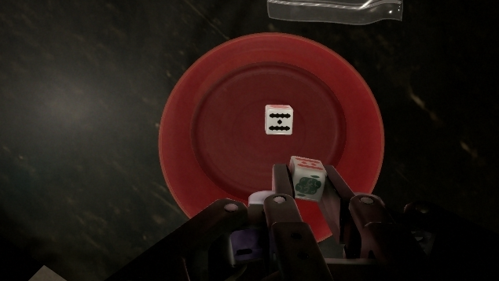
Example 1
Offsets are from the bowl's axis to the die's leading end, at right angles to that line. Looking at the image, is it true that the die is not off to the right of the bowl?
No
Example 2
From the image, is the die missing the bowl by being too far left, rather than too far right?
No
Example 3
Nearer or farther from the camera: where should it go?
nearer
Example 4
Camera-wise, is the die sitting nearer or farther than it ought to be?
farther
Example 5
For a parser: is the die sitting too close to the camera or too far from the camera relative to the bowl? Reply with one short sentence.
It is too far from the camera.
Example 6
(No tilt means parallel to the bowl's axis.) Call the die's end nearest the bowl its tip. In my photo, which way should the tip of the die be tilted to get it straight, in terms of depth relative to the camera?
Away from the camera
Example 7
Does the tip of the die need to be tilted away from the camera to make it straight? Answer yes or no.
yes
